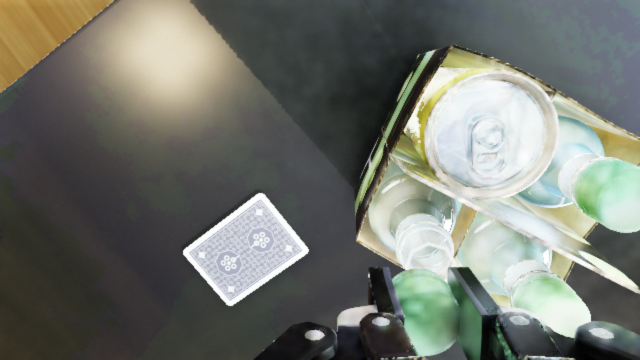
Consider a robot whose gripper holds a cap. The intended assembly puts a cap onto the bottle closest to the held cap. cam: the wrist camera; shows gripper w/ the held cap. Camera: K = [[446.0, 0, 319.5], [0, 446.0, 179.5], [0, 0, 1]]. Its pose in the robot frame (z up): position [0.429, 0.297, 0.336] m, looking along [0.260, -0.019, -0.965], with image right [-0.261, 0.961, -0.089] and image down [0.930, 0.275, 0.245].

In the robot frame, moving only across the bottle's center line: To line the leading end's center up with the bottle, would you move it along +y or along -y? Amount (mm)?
+y, 5.1 mm

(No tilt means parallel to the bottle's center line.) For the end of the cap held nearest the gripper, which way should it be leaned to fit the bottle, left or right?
left

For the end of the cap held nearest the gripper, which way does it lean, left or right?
right

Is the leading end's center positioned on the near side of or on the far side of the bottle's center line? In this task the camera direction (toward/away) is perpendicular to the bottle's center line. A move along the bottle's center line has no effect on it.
Far side

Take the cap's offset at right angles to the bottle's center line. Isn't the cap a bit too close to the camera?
No

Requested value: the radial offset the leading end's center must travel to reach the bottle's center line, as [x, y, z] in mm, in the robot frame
[-8.1, 5.1, 0.0]

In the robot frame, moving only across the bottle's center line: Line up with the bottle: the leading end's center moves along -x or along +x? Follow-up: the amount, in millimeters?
-x, 8.1 mm

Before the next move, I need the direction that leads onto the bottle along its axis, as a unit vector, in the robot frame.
[0.00, 0.00, -1.00]

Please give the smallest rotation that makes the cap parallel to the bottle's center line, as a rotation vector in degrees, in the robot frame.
[3, 2, 0]

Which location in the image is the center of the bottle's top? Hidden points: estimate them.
[430, 265]

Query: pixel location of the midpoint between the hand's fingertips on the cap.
[417, 291]

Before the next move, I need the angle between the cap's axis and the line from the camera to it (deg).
30°

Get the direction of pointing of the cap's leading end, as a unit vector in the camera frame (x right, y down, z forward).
[0.03, -0.23, 0.97]

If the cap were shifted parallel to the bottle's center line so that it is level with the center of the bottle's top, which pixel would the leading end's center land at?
[412, 279]
